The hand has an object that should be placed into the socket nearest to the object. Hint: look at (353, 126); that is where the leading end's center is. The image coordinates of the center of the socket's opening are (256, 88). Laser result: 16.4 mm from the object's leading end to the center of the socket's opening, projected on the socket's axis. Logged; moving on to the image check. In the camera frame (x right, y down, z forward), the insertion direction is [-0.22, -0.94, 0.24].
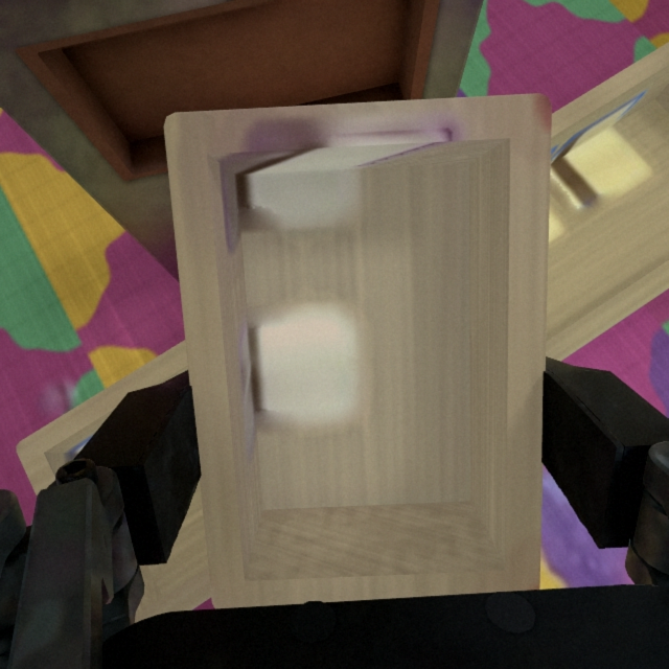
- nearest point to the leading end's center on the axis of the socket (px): (269, 147)
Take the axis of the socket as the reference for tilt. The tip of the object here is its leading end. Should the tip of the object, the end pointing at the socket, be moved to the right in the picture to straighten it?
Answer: No
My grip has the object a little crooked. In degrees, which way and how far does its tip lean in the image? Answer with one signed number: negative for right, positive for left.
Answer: -11.4°
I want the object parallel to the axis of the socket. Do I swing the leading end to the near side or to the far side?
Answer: far side
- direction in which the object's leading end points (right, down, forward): [-0.05, -0.98, -0.17]
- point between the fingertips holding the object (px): (359, 353)
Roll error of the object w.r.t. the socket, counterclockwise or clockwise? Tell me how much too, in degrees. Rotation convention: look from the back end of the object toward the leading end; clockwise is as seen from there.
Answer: counterclockwise, 1.2°
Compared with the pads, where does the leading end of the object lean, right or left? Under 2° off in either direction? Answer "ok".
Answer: ok
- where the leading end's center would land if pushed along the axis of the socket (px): (337, 68)
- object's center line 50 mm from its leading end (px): (361, 340)
